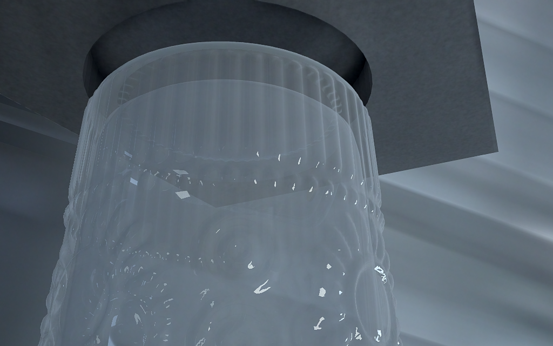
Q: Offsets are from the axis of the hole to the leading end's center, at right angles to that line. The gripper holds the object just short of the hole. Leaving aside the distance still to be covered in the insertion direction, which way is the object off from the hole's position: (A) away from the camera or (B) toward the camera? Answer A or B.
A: A
